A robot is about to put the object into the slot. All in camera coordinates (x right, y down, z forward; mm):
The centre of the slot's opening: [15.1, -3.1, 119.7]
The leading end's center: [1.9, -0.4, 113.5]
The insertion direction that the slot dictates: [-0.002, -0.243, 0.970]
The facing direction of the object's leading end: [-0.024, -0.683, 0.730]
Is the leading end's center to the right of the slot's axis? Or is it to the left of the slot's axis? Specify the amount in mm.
13.2 mm left
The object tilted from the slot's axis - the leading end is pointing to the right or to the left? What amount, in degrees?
1 degree left
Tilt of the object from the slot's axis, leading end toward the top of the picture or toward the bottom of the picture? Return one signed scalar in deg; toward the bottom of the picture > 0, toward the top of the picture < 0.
-29
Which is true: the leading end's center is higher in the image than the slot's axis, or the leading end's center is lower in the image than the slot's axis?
lower
